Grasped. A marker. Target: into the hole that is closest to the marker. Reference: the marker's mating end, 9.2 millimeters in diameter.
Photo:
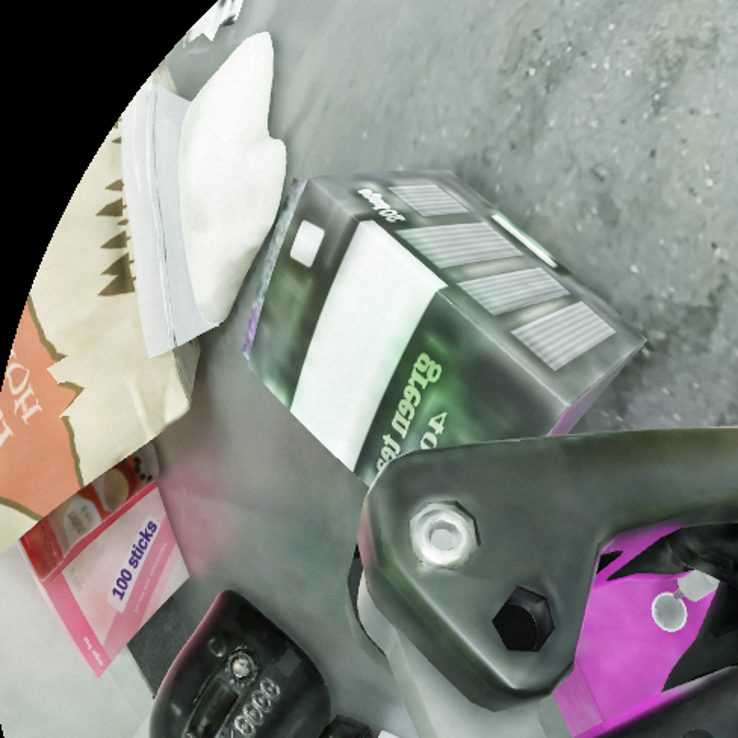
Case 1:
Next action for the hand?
Swing the marker's rear end 6° down in the image and 17° towards the camera, pivoting on its leading end. Shift the marker 3.3 mm down in the image and 3.0 mm away from the camera. Then slide it straight in.
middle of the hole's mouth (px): (669, 611)
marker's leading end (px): (674, 597)
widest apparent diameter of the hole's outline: 35 px
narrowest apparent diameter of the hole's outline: 29 px
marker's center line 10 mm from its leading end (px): (696, 582)
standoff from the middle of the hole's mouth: 10.9 mm
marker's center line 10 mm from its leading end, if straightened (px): (691, 588)
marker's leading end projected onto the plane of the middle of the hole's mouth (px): (657, 606)
